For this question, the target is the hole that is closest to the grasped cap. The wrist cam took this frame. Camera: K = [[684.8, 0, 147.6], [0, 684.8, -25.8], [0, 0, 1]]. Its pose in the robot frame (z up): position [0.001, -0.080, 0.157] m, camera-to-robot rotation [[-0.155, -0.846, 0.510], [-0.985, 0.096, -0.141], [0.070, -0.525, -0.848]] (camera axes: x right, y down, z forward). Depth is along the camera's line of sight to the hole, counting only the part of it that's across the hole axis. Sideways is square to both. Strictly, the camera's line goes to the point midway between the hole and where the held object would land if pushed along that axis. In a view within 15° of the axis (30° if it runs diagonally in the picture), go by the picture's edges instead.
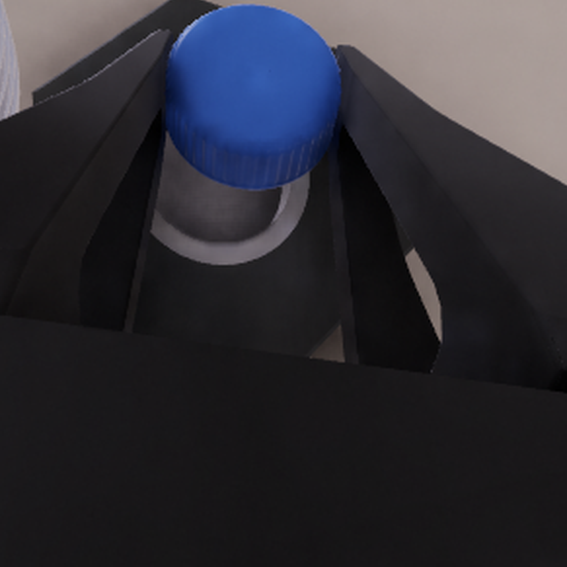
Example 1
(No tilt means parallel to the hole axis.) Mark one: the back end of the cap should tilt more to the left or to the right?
right

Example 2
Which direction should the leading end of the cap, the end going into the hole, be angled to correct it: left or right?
left
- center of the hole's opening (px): [217, 164]

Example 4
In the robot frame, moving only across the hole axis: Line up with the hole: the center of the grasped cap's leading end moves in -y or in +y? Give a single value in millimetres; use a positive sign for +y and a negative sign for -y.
2.8
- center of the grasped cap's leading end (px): [248, 109]
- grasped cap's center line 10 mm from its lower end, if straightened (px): [260, 87]

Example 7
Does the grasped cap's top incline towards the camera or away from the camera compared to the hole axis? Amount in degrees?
3.1° away
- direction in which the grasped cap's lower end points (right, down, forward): [0.05, 0.63, 0.77]
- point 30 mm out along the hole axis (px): [245, 111]

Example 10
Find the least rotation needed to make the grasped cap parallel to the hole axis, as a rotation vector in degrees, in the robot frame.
[6, -9, 0]

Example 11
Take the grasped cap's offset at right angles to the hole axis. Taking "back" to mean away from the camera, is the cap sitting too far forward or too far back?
too far back

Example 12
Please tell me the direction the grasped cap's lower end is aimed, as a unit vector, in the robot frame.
[-0.15, -0.10, -0.98]
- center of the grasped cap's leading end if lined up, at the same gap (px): [236, 128]

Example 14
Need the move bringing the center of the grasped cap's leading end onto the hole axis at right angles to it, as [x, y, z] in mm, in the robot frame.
[-3.1, 2.8, 0.0]
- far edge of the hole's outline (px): [249, 104]
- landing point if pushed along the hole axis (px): [227, 148]
